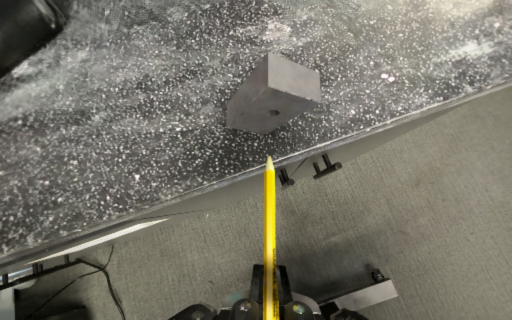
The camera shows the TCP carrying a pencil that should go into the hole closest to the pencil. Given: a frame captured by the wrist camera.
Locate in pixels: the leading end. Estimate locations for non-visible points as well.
(269, 155)
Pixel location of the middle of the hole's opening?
(272, 113)
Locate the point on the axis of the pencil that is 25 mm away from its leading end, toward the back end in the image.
(269, 191)
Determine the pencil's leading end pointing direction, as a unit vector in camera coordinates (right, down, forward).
[0.01, -0.99, 0.16]
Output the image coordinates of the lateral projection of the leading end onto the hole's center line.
(272, 154)
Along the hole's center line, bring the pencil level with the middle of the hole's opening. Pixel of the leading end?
(269, 115)
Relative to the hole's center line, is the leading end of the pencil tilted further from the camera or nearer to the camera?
Nearer
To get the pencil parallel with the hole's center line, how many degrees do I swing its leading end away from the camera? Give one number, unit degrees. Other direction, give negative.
2
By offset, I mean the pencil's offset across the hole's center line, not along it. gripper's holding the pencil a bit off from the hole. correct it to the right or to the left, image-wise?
to the right
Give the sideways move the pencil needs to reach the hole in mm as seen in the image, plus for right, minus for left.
+2.4 mm
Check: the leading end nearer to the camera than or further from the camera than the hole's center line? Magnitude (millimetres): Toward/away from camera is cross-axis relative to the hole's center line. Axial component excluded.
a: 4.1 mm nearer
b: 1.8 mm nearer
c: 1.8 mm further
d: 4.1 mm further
d
